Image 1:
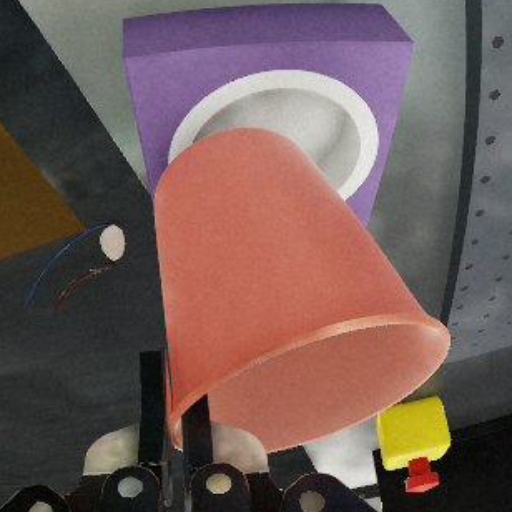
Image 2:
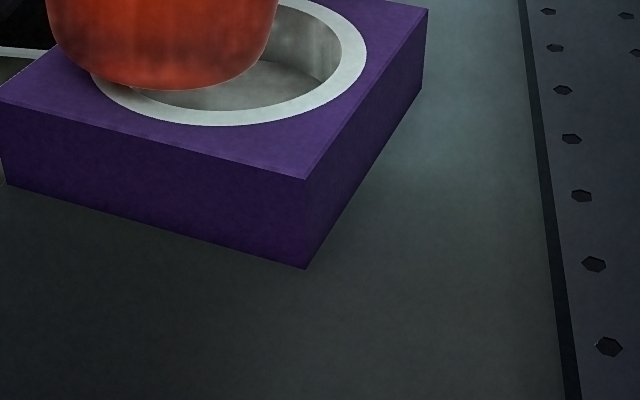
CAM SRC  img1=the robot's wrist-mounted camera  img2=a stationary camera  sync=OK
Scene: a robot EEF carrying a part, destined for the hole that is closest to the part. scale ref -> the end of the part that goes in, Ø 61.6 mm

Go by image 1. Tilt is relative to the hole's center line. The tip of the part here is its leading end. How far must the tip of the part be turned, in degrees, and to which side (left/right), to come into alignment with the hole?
8 degrees, right
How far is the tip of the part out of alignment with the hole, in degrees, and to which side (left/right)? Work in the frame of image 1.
8 degrees, left
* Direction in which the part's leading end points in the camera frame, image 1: [-0.19, -0.83, 0.52]
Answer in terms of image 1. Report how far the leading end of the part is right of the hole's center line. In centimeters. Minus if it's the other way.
-1.8
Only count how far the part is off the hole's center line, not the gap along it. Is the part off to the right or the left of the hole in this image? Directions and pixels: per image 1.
The left
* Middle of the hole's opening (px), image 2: [228, 50]
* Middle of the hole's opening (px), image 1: [276, 160]
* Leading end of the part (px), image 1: [232, 188]
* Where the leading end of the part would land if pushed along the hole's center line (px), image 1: [230, 179]
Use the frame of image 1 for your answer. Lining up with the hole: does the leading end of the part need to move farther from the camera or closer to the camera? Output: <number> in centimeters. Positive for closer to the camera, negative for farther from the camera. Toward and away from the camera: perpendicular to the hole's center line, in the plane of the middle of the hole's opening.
0.4
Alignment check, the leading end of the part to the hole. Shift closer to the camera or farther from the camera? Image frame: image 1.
Closer
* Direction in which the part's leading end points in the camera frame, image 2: [-0.15, 0.76, 0.63]
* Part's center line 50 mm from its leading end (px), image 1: [278, 303]
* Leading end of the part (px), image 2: [160, 35]
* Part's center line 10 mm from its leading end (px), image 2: [162, 2]
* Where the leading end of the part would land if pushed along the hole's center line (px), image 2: [162, 50]
